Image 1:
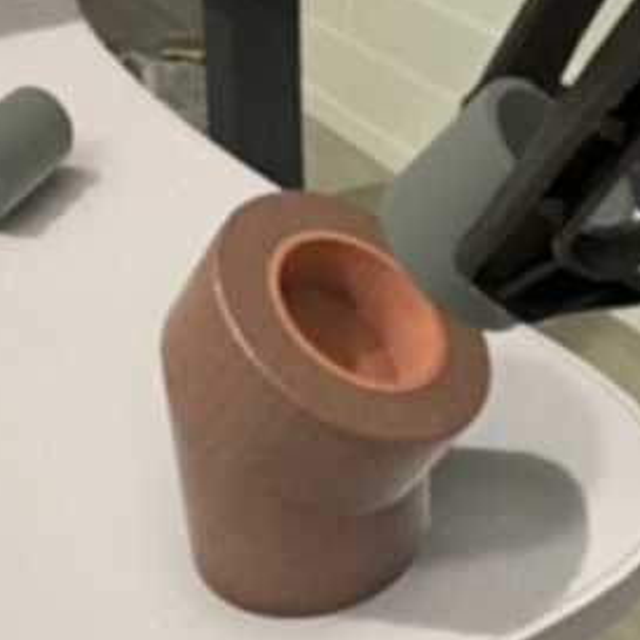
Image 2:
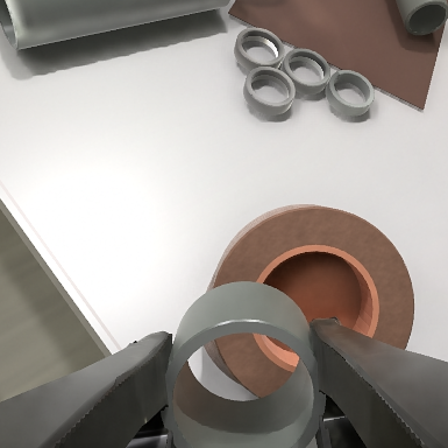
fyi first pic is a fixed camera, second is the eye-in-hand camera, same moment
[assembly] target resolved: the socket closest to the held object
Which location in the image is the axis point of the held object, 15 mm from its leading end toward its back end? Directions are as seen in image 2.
(244, 381)
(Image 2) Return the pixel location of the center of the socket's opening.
(315, 310)
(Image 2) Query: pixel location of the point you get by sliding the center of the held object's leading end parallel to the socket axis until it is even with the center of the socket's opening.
(240, 311)
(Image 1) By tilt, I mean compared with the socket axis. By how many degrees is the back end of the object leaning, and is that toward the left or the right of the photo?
7°, toward the right.
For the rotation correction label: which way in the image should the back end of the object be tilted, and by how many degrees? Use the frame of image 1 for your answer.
Left, 7°
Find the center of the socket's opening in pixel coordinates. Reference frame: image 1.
(359, 308)
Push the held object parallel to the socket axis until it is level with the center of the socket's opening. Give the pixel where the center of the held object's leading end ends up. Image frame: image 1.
(345, 388)
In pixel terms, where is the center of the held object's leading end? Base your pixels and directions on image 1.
(456, 252)
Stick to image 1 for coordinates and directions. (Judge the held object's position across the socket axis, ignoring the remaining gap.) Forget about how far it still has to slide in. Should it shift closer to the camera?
No
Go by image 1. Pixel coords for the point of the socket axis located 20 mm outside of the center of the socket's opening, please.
(421, 228)
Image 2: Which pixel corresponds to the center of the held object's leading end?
(244, 346)
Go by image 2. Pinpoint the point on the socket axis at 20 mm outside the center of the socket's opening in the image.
(328, 329)
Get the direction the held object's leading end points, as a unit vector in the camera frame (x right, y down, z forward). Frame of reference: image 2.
[-0.10, -0.16, 0.98]
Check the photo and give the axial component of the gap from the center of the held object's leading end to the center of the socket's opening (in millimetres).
32.3 mm
